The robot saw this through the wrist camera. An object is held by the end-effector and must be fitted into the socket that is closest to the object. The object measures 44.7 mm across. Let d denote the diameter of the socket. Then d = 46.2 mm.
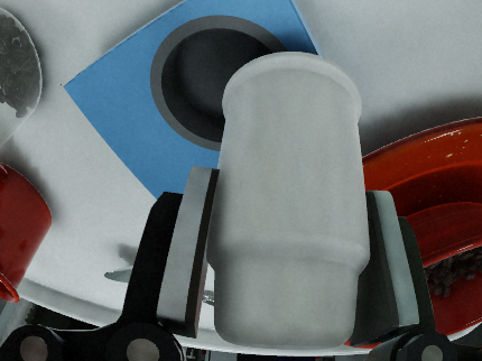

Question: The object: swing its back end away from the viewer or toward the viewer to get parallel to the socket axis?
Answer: Toward
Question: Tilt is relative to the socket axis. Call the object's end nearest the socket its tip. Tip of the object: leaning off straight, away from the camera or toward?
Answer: Toward
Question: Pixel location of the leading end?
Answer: (292, 106)
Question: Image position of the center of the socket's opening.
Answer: (222, 90)
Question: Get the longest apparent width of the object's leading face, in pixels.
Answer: 137
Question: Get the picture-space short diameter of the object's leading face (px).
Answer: 99
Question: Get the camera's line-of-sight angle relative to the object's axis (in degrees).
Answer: 45
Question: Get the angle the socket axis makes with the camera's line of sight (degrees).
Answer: 29
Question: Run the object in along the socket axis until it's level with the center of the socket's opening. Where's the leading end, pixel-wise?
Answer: (291, 91)
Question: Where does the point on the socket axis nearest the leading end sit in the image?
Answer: (217, 105)
